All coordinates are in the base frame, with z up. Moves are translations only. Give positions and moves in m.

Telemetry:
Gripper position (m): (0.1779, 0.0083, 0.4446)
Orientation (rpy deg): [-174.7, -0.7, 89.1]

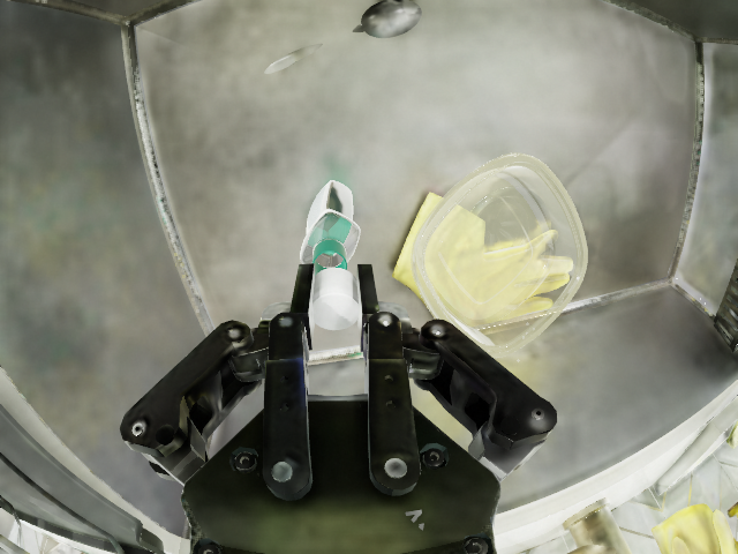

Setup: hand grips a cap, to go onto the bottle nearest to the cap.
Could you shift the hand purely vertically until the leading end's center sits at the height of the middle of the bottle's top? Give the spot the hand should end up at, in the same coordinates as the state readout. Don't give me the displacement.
(0.1779, 0.0083, 0.4135)

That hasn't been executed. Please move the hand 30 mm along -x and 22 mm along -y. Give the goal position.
(0.1479, -0.0137, 0.4446)
